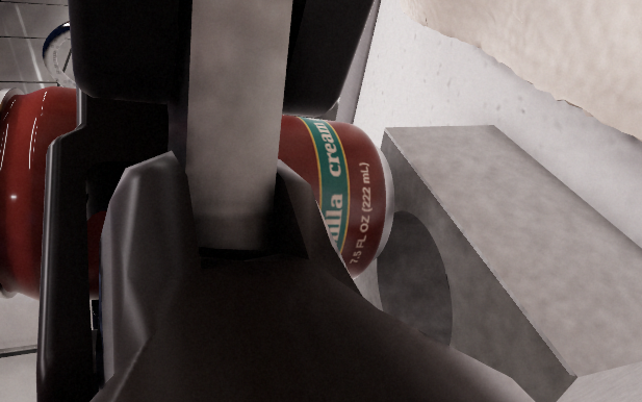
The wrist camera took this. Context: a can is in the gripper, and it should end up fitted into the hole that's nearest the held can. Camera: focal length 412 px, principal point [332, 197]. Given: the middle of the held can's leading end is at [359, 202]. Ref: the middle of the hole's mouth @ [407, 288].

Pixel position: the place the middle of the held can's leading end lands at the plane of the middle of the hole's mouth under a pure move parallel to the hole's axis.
[398, 199]
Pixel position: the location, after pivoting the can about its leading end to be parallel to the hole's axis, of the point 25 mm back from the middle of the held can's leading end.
[294, 208]
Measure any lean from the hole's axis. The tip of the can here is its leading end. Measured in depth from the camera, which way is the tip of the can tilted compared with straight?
Away from the camera
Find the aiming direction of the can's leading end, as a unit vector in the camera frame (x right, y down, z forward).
[0.90, 0.03, 0.44]
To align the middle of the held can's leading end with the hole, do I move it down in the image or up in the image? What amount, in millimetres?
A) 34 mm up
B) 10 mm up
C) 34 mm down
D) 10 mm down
C
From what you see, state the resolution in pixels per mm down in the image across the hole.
2.7
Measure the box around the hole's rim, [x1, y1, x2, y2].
[376, 211, 452, 371]
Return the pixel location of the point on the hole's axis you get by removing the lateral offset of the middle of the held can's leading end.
[369, 294]
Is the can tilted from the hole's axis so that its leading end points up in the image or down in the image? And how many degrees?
4° down
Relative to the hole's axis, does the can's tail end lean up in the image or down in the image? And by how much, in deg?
4° up
